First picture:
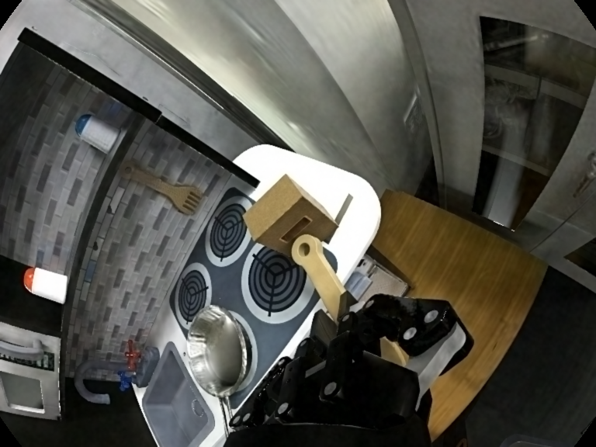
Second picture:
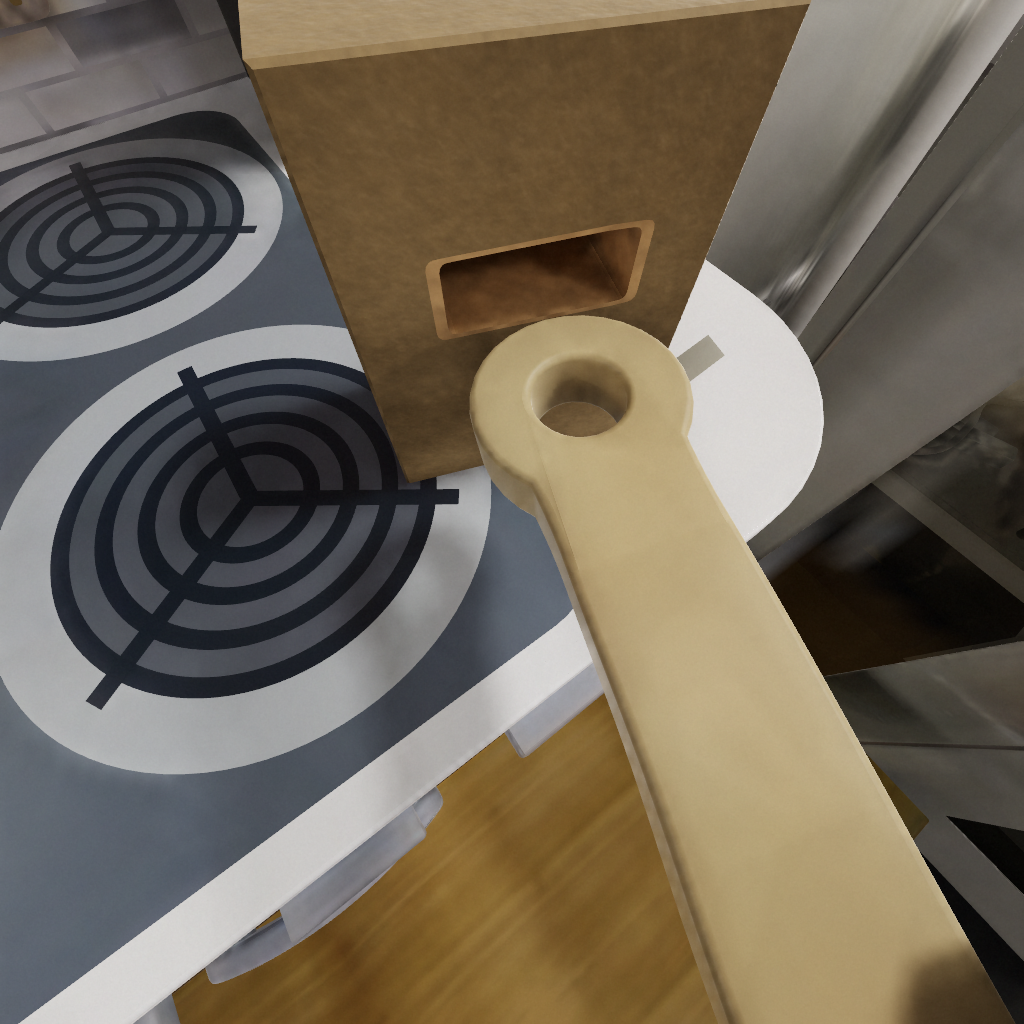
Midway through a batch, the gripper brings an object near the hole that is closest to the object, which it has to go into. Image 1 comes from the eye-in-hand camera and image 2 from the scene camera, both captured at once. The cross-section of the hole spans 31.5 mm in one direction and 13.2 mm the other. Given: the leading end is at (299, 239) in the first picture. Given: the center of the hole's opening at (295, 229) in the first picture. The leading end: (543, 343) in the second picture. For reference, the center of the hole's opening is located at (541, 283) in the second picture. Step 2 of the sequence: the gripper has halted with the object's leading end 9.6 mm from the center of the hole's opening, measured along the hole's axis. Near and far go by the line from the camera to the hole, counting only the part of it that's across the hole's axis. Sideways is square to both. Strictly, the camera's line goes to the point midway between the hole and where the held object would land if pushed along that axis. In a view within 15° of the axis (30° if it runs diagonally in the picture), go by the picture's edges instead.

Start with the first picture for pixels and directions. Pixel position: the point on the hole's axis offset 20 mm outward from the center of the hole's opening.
(305, 244)
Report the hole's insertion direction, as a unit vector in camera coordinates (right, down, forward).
[-0.44, -0.67, 0.60]
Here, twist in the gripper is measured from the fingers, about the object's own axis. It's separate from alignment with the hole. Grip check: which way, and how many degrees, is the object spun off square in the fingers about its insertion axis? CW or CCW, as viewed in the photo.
CCW 4°
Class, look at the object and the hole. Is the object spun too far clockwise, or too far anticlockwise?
anticlockwise
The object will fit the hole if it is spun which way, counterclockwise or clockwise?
clockwise
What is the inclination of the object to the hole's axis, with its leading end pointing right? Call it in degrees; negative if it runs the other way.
1
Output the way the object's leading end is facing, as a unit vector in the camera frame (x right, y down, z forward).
[-0.42, -0.67, 0.62]
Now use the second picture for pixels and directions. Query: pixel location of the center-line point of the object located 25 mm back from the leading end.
(602, 477)
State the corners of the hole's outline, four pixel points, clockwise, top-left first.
(437, 261), (644, 224), (624, 299), (448, 335)
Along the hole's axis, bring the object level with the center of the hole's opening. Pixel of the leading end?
(525, 301)
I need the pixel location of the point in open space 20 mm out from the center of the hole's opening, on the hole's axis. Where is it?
(585, 377)
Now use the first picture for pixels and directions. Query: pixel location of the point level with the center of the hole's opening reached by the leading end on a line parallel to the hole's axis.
(295, 232)
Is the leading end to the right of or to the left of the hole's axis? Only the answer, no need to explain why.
Left
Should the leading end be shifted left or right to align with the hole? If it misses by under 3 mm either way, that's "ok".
ok
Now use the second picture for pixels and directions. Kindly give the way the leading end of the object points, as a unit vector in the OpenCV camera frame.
[-0.27, -0.85, 0.44]
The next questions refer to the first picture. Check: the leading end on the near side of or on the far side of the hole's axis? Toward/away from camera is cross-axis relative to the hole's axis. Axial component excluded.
Far side
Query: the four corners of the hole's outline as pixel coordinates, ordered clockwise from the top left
(280, 238), (304, 216), (311, 221), (287, 242)
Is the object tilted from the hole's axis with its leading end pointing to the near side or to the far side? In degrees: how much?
1° to the far side
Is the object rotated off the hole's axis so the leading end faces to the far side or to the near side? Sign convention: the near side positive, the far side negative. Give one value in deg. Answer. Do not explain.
-1
